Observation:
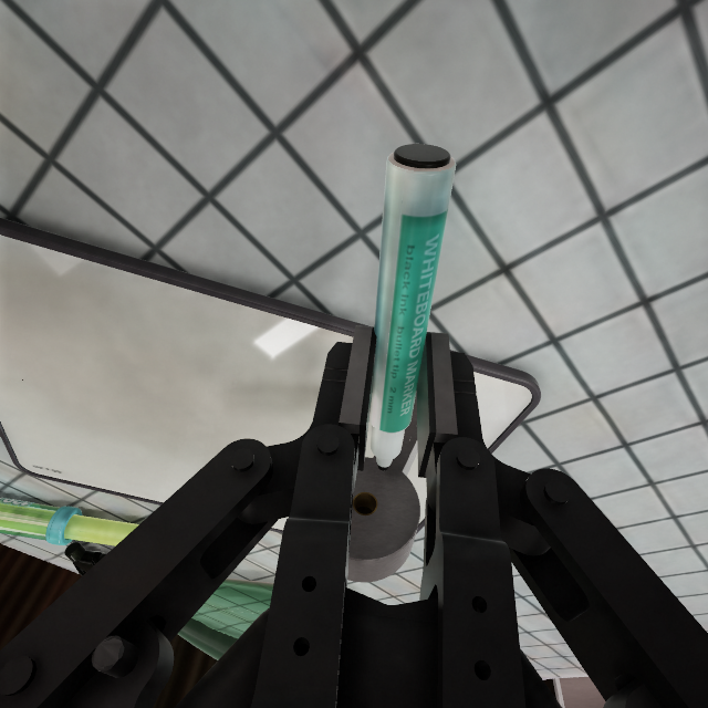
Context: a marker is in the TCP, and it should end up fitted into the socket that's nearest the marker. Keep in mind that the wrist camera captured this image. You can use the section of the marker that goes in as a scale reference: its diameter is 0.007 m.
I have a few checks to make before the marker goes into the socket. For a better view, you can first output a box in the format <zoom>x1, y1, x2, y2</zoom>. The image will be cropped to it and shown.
<zoom>320, 420, 460, 560</zoom>
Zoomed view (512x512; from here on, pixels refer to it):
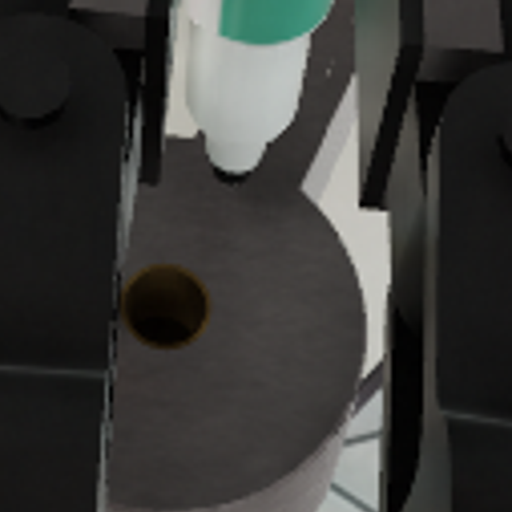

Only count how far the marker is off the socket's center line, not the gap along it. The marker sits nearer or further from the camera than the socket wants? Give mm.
Further, 14.4 mm.

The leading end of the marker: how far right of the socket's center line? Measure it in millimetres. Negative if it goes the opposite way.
5.4
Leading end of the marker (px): [230, 183]
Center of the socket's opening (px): [165, 305]
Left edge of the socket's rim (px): [125, 300]
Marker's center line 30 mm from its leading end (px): [250, 14]
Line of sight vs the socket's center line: 28 degrees
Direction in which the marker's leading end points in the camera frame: [-0.02, 0.73, 0.68]
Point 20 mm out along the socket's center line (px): [175, 203]
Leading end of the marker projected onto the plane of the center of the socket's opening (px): [228, 194]
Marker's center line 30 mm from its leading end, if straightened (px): [252, 14]
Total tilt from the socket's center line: 0 degrees
